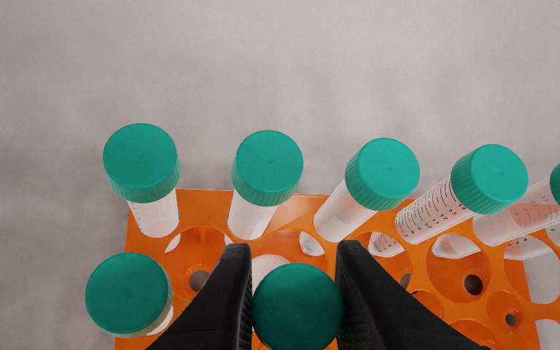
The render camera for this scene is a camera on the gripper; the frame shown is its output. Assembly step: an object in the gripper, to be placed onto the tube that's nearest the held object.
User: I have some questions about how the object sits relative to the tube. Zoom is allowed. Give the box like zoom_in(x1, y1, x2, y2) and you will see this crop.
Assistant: zoom_in(190, 160, 380, 350)
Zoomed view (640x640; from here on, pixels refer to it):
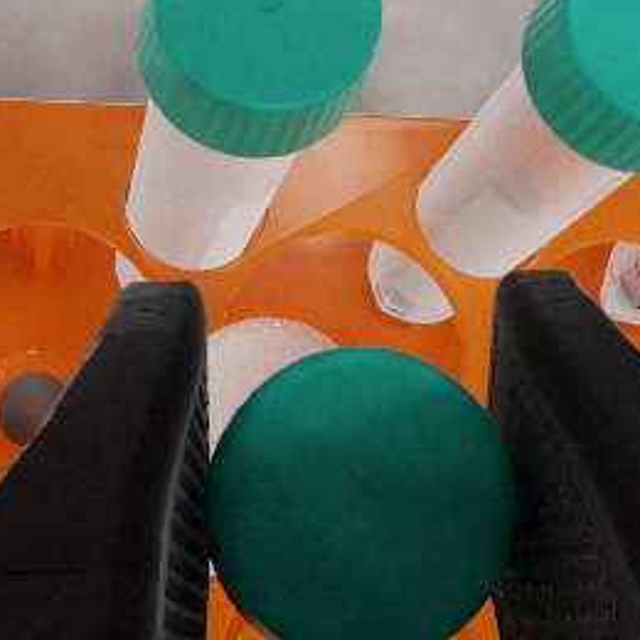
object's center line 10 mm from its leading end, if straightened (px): [384, 493]
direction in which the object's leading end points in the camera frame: [-0.02, 0.32, 0.95]
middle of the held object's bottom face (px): [354, 507]
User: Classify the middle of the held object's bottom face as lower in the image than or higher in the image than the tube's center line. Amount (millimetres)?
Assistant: lower, 7.2 mm
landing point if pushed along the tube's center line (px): [329, 519]
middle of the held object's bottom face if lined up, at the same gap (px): [289, 403]
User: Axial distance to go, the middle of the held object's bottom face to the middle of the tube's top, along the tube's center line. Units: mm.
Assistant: Can't tell exactly when looking along the axis: probably 4 to 18 mm. A side view would help.
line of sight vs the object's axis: 4°
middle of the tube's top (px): [269, 422]
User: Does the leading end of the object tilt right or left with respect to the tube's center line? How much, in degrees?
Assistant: right, 8°
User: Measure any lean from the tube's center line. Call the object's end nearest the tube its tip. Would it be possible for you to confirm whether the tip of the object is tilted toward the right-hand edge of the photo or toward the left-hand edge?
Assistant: It is tilted toward the right-hand edge.
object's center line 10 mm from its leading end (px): [362, 500]
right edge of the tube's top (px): [374, 424]
